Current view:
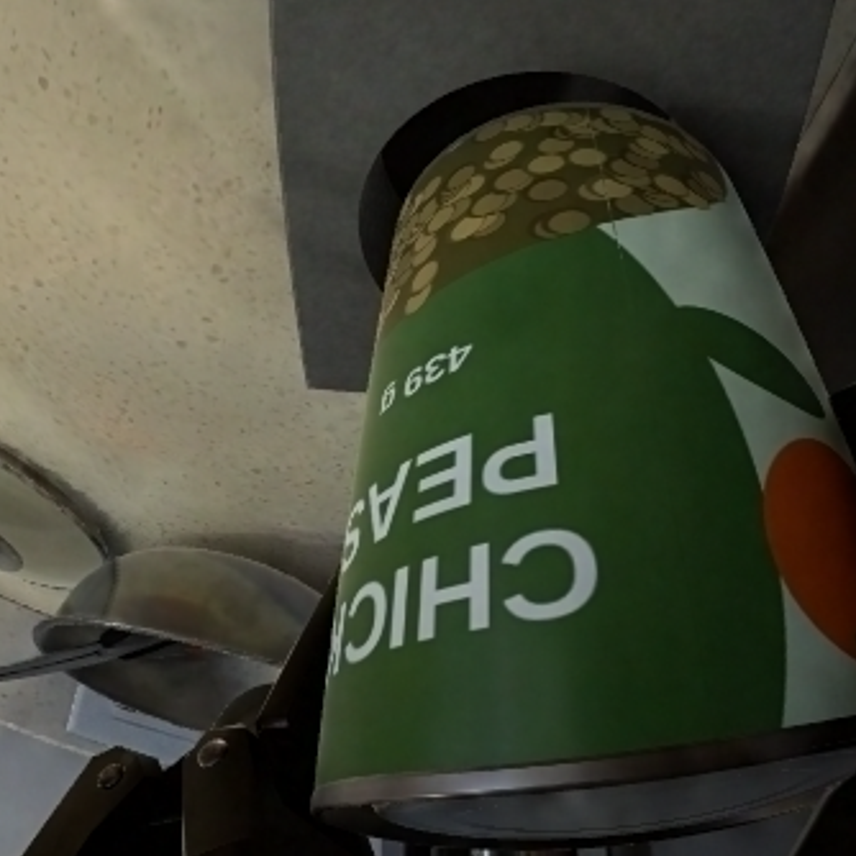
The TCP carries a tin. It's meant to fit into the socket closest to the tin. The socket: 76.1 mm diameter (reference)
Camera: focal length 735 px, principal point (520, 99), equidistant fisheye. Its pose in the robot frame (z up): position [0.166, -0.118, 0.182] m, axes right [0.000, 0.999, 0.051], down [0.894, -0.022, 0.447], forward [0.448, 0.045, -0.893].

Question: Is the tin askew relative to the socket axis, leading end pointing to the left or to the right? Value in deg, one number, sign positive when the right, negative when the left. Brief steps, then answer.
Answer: Leading end at (570, 255)
50 mm back along its center line: (595, 446)
If it were straight, that would be at (602, 443)
The difference has a component of 7.2 px to the left
At about 6.17 px/mm, that's 7.2 / 6.17 = 1.2 mm
Its rear end leans asin(1.2 / 50) = 1° that way, so its leading end points to the right
Final answer: 1

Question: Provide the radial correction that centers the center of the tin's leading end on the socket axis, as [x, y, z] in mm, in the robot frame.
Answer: [-4.0, -7.0, 0.0]

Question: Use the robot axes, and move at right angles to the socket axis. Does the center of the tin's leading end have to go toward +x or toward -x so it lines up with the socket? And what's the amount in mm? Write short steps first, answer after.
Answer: Move to the right ≈ -6.3 mm, along [-0.14, 0.99, 0.00]
Move away from the viewer ≈ -4.9 mm, along [0.99, 0.14, 0.00]
x: -6.3 × -0.14 + -4.9 × 0.99 = -4.0 mm
Final answer: 4.0 mm -x

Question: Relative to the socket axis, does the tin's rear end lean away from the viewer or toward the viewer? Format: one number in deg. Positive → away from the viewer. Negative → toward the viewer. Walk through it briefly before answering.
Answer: Leading end at (570, 255)
50 mm back along its center line: (595, 446)
If it were straight, that would be at (602, 443)
The difference has a component of 1.4 px away from the viewer
At about 3.47 px/mm, that's 1.4 / 3.47 = 0.4 mm
Its rear end leans asin(0.4 / 50) = 0° that way
Final answer: 0

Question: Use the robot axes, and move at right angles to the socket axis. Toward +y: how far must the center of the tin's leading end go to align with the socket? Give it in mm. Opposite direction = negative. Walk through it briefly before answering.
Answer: Move to the right ≈ -6.3 mm, along [-0.14, 0.99, 0.00]
Move away from the viewer ≈ -4.9 mm, along [0.99, 0.14, 0.00]
y: -6.3 × 0.99 + -4.9 × 0.14 = -6.9 mm
Final answer: -6.9

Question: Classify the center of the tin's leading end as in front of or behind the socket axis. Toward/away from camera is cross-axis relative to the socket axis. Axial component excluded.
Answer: behind

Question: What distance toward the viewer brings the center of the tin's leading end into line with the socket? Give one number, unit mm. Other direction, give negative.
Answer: 4.9

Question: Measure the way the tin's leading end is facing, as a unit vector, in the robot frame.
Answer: [-0.01, 0.02, -1.00]

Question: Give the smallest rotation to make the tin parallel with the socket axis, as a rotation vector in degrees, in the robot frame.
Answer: [-1, -1, 0]
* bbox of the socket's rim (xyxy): [358, 71, 711, 357]
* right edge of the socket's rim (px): (711, 207)
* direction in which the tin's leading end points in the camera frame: [-0.03, -0.46, 0.89]
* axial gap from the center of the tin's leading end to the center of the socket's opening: 2.6 mm
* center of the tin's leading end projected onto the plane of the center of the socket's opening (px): (569, 248)
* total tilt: 1°
